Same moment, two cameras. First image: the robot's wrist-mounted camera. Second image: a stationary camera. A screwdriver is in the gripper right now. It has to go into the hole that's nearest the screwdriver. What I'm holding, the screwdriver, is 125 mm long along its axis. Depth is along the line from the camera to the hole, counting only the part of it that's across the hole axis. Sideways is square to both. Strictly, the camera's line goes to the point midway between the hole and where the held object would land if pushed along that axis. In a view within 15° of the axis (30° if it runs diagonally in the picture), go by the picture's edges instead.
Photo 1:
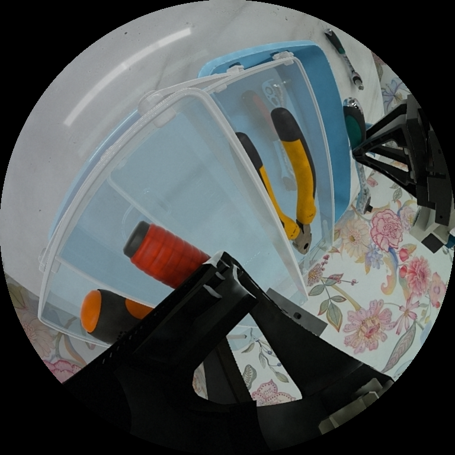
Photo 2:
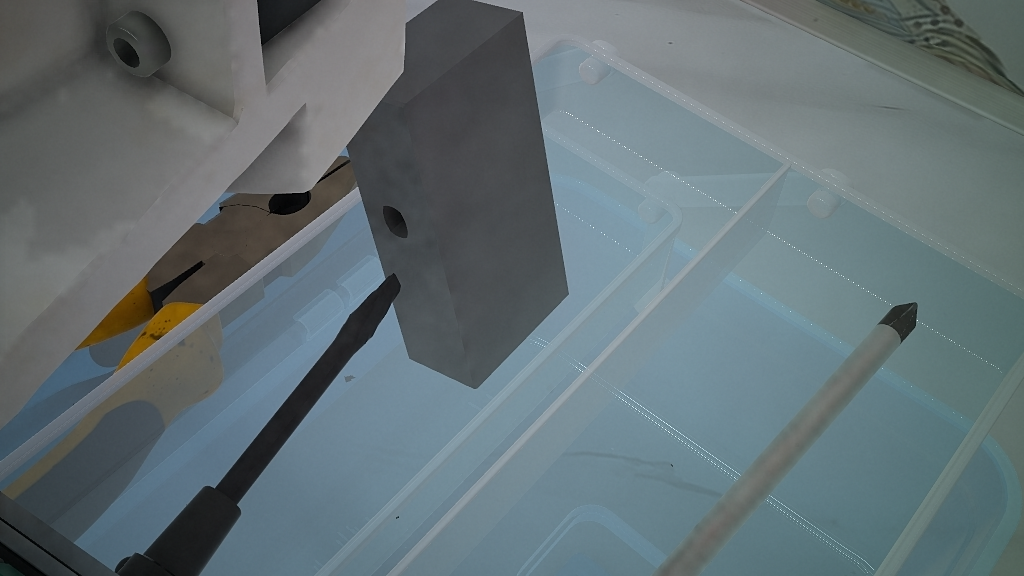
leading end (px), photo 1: (286, 311)
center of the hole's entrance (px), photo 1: (297, 315)
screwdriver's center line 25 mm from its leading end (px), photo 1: (273, 307)
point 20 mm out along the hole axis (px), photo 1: (293, 314)
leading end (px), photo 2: (397, 280)
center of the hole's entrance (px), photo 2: (395, 222)
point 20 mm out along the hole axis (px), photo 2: (317, 289)
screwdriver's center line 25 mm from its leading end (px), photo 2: (313, 386)
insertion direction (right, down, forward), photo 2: [0.60, -0.59, 0.53]
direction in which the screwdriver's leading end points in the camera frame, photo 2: [0.53, -0.73, 0.44]
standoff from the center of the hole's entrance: 4.7 mm
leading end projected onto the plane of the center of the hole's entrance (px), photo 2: (414, 264)
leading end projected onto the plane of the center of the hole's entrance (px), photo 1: (287, 312)

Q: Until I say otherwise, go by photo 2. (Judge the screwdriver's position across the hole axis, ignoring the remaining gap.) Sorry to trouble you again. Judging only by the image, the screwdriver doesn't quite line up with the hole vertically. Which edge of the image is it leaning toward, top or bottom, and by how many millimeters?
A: Bottom, 7.9 mm

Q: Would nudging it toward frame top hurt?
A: No

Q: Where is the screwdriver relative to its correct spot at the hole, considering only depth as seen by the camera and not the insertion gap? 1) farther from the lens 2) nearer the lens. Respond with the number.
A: 1

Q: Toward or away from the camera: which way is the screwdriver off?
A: Away from the camera

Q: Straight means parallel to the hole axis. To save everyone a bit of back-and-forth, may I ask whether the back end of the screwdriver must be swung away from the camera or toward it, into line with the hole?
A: Toward

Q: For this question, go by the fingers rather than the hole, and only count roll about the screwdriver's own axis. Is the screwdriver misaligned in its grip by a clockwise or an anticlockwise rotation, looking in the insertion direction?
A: Anticlockwise

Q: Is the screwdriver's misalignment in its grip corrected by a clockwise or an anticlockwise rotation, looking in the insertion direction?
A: Clockwise
